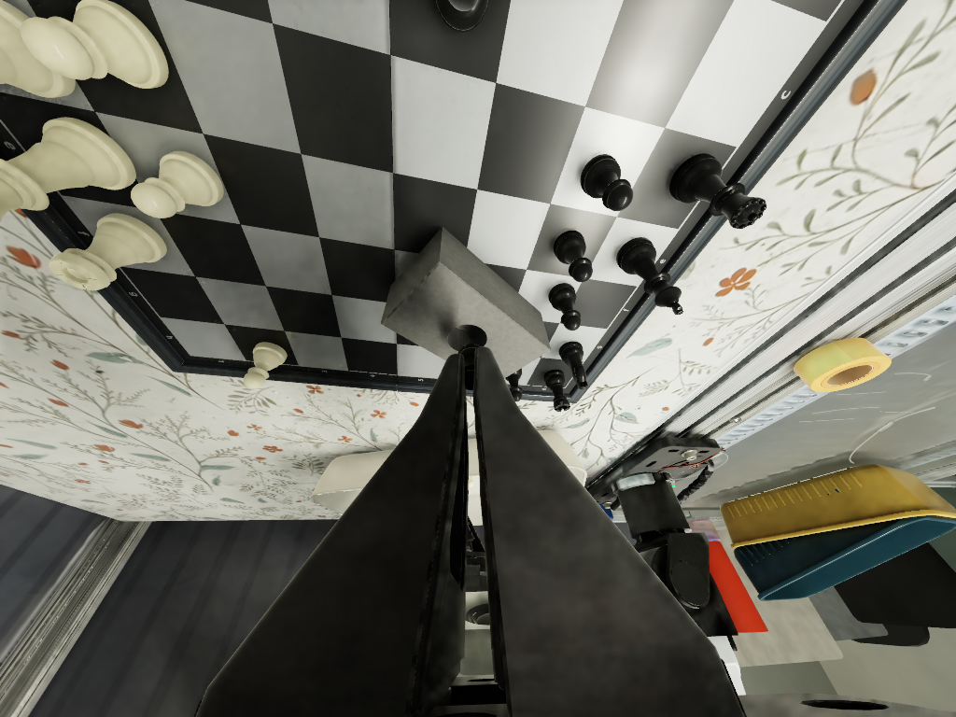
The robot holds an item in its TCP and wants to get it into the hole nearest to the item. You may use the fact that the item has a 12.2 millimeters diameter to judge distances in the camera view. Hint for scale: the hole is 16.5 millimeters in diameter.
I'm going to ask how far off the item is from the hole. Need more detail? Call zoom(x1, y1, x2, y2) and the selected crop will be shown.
zoom(410, 290, 560, 440)
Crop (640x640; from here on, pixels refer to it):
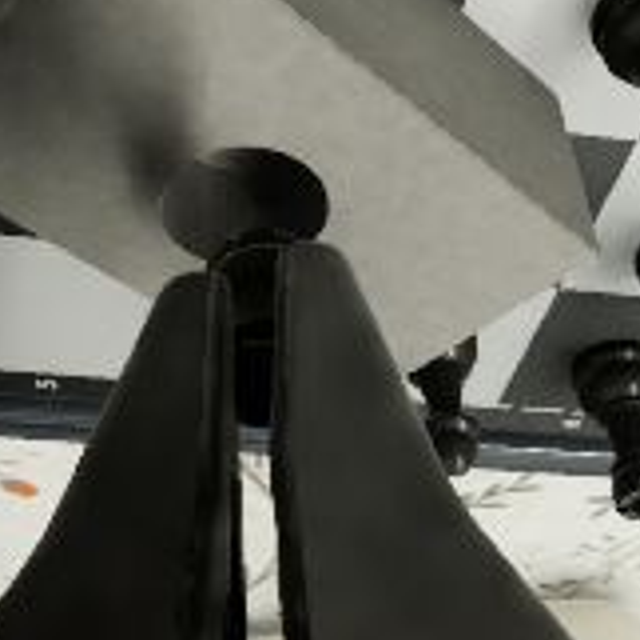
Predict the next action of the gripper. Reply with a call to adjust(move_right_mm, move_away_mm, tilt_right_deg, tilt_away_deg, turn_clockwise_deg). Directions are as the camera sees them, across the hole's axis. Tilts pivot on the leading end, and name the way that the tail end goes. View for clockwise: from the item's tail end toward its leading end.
adjust(-1.9, -0.5, 2, 28, 0)
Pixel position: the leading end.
(266, 289)
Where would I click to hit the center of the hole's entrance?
(244, 210)
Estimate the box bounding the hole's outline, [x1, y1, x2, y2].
[159, 146, 329, 267]
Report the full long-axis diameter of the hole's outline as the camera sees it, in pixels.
169 px
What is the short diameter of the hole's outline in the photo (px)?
120 px
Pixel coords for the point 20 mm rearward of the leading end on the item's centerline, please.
(263, 382)
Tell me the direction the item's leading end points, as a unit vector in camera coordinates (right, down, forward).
[-0.01, -0.36, 0.93]
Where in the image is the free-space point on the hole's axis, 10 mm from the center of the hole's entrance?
(245, 287)
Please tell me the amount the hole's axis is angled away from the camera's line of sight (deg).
45°
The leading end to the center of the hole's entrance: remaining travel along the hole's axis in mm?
10 mm
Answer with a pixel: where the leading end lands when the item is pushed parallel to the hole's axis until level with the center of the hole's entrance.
(263, 213)
